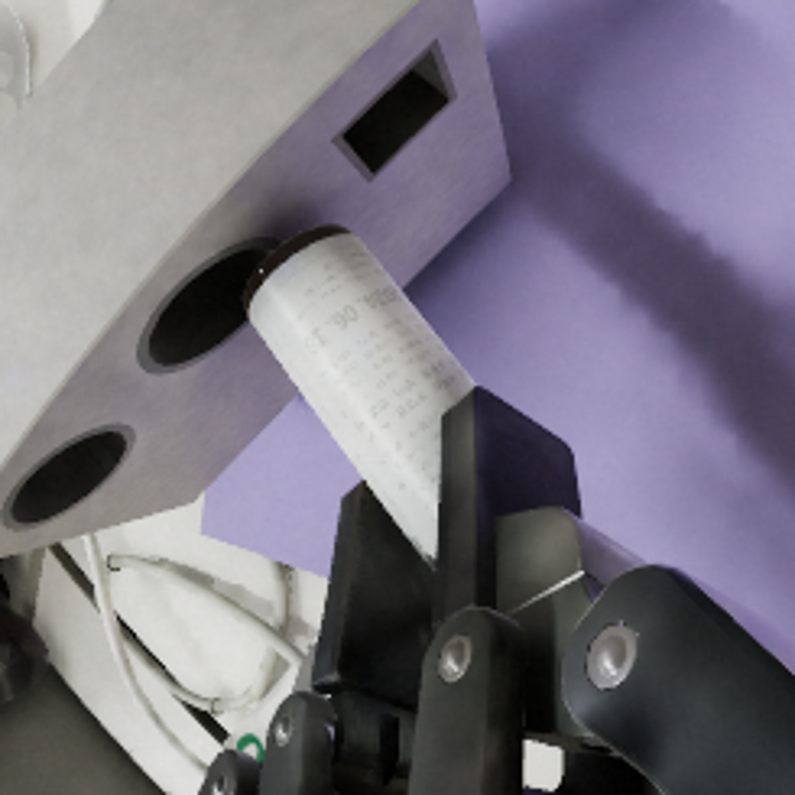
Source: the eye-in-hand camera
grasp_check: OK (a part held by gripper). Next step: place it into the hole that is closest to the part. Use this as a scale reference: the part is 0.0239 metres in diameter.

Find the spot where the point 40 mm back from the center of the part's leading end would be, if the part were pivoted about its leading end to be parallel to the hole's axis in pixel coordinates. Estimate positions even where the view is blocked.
x=450, y=431

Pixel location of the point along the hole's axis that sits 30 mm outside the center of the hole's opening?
x=326, y=436

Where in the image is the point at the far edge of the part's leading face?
x=308, y=287

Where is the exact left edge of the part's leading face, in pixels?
x=242, y=305

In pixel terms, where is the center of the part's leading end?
x=294, y=266

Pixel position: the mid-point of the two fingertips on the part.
x=453, y=467

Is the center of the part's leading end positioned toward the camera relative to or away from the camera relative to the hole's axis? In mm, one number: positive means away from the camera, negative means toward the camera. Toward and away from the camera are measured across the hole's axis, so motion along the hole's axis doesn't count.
2.9

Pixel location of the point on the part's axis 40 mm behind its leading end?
x=431, y=446

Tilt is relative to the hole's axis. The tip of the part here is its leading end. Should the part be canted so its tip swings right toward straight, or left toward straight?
Left

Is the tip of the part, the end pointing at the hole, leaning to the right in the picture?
Yes

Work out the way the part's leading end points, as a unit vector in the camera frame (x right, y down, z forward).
[-0.59, -0.77, 0.22]

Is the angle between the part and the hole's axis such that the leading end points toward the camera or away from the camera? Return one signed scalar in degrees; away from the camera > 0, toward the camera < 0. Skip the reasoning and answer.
2.0

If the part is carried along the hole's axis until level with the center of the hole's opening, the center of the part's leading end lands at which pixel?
x=283, y=254

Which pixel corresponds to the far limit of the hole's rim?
x=238, y=328

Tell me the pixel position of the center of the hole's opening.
x=214, y=309

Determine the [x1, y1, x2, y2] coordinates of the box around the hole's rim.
[148, 247, 277, 365]
